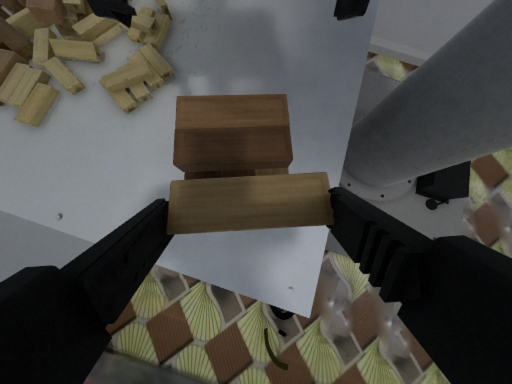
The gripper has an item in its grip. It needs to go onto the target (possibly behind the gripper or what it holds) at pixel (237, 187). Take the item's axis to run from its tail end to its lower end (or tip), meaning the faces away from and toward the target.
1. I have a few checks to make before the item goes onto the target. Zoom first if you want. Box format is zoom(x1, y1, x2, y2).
zoom(140, 160, 340, 360)
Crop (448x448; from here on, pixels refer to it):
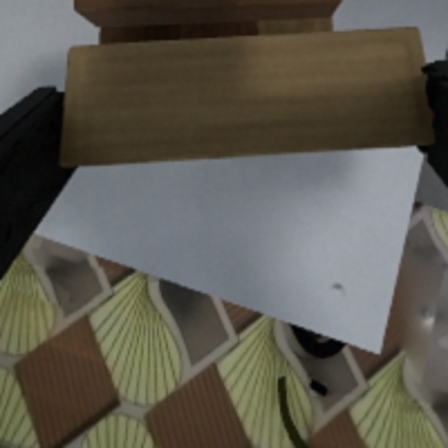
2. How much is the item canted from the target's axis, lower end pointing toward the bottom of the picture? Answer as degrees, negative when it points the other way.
4
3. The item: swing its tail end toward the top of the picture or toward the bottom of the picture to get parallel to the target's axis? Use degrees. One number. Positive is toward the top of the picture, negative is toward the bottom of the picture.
-4
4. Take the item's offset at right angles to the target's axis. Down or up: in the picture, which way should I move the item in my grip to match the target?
up
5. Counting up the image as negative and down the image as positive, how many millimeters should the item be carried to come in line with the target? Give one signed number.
-13.8 mm
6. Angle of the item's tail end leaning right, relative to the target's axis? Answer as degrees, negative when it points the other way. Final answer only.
-2
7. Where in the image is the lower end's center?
(250, 104)
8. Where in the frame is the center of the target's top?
(218, 61)
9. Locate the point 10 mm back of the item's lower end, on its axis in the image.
(248, 95)
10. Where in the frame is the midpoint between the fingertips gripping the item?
(249, 111)
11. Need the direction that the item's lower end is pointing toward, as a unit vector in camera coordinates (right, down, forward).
[0.00, 0.26, 0.97]
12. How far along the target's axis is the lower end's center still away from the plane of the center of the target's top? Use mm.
Hard to tell from nearly end-on: about 11 to 22 mm. A look from the side would help.
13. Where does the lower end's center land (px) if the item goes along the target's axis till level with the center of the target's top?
(249, 111)
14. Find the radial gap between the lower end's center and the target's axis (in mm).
16.3 mm
